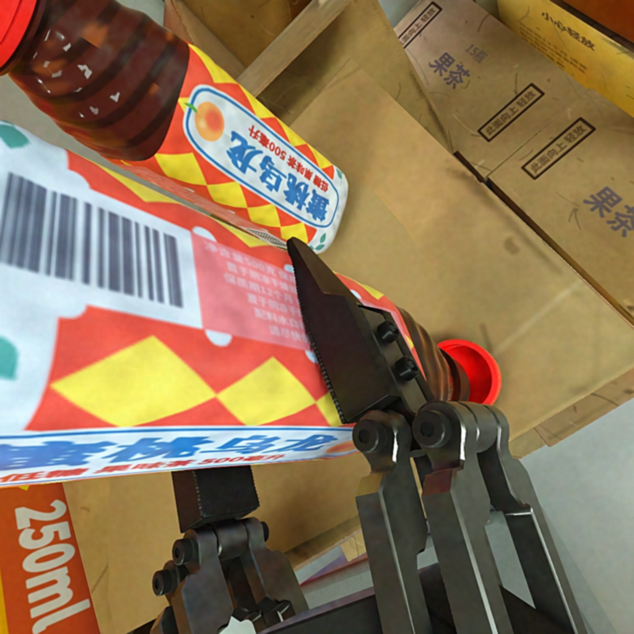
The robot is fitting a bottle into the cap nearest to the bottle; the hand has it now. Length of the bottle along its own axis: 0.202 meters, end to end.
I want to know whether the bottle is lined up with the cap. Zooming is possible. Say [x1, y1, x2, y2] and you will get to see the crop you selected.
[210, 230, 550, 570]
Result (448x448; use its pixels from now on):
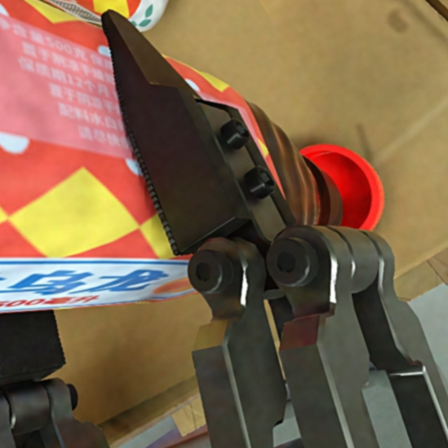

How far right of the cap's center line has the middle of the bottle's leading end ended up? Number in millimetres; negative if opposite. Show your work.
Leading end at (298, 208), cap at (323, 195)
Gap along the axis ≈ 13.4 mm
Pushed straight in, it lands at (308, 208)
Its miss has a component of 16.4 px left
Scale that way ≈ 2.63 px/mm
Offset = 16.4 / 2.63 = 6.2 mm
Answer: -6.2

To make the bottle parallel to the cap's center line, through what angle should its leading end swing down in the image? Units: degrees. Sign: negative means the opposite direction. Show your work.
Leading end at (298, 208)
50 mm back along its center line: (217, 195)
If it were straight, that would be at (250, 208)
The difference has a component of 12.9 px up in the image
At about 3.38 px/mm, that's 12.9 / 3.38 = 3.8 mm
Its rear end leans asin(3.8 / 50) = 4° that way, so its leading end points down in the image
Answer: -4

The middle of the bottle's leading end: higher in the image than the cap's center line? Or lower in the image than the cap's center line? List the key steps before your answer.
Leading end at (298, 208), cap at (323, 195)
Gap along the axis ≈ 13.4 mm
Pushed straight in, it lands at (308, 208)
Its miss has a component of 13.3 px down in the image
Scale that way ≈ 2.62 px/mm
Offset = 13.3 / 2.62 = 5.1 mm
Answer: lower

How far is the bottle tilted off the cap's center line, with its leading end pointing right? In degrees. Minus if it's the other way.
+12

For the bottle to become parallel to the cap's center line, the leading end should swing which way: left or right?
left
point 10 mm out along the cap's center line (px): (317, 194)
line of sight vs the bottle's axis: 29 degrees
